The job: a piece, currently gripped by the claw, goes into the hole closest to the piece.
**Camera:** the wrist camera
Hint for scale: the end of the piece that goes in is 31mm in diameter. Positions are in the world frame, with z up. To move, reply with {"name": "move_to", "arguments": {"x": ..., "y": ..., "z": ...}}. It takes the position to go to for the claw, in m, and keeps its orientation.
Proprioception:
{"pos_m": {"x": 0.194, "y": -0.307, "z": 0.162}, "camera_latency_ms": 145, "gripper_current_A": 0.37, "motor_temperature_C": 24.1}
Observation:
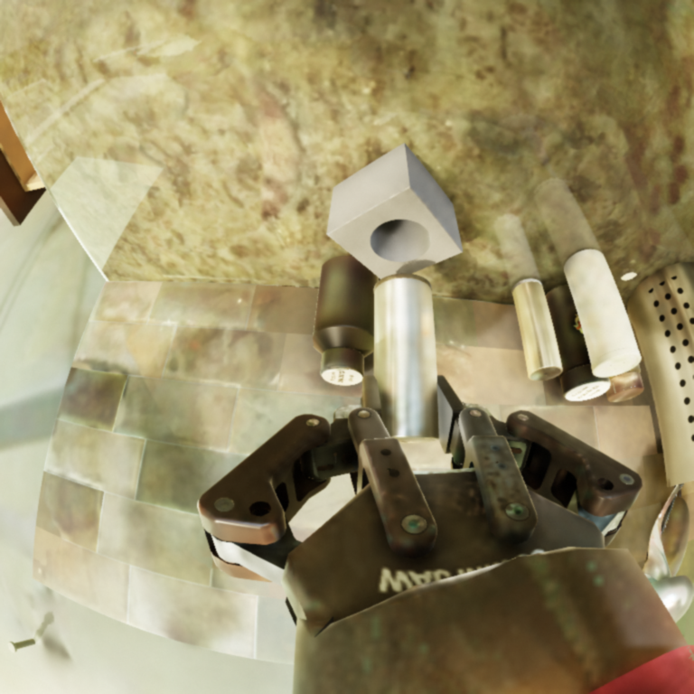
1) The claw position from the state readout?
{"x": 0.194, "y": -0.307, "z": 0.162}
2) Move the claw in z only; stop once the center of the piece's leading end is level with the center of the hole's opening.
{"name": "move_to", "arguments": {"x": 0.194, "y": -0.307, "z": 0.141}}
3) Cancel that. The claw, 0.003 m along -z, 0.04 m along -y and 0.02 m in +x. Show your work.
Now at {"x": 0.194, "y": -0.307, "z": 0.162}
Move by {"x": 0.020, "y": -0.040, "z": -0.003}
x: 0.194 + 0.020 = 0.214
y: -0.307 - 0.040 = -0.347
z: 0.162 - 0.003 = 0.159
Answer: {"name": "move_to", "arguments": {"x": 0.214, "y": -0.347, "z": 0.159}}
